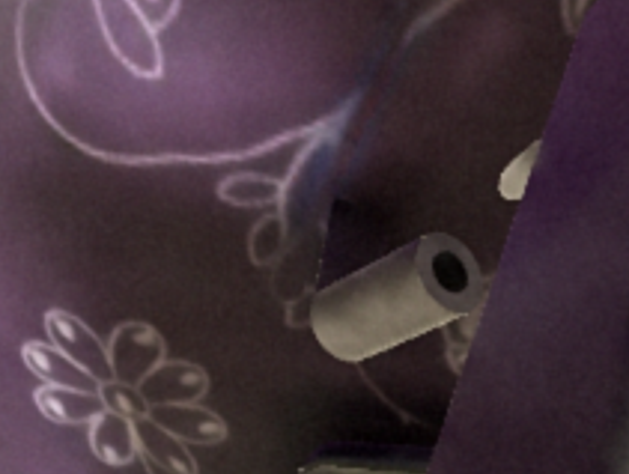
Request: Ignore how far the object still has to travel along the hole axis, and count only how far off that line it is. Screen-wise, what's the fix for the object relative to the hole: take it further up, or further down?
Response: Take it further down on the screen.
